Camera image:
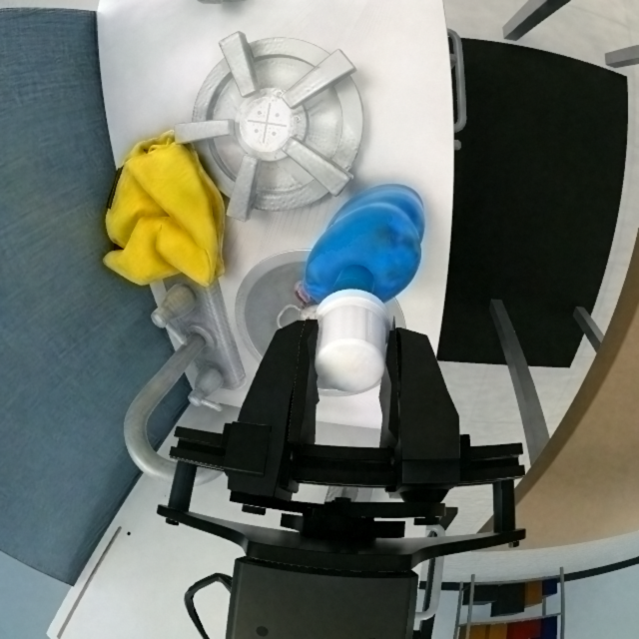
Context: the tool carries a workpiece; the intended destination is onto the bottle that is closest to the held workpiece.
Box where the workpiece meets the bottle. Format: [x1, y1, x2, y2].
[260, 250, 420, 410]
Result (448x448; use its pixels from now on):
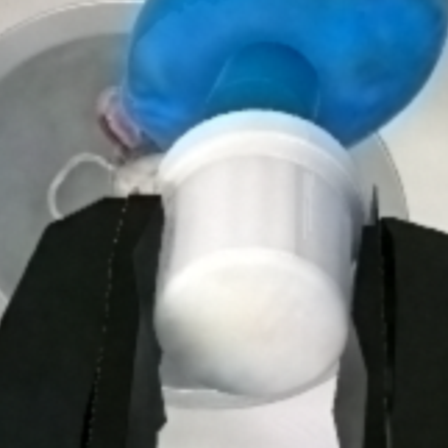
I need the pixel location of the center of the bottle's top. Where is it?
(256, 127)
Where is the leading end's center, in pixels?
(258, 201)
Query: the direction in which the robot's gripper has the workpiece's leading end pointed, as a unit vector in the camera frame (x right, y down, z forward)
[0.11, -0.55, 0.83]
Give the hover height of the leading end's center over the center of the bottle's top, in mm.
19.1 mm
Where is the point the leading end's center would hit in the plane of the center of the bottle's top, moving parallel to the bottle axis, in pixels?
(281, 125)
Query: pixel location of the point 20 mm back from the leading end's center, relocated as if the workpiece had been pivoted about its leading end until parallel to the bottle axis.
(224, 307)
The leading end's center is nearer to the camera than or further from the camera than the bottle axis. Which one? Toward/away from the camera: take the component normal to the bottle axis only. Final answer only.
nearer
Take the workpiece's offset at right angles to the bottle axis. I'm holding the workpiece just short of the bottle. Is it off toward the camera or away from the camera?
It's off toward the camera.
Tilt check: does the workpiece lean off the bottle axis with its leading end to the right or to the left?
left
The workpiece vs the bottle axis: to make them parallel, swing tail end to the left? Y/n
yes
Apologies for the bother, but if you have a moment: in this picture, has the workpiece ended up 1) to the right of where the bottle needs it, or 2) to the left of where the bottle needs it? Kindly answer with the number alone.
1
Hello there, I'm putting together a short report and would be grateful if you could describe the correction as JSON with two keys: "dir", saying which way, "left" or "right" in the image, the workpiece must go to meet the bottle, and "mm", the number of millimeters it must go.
{"dir": "left", "mm": 3.3}
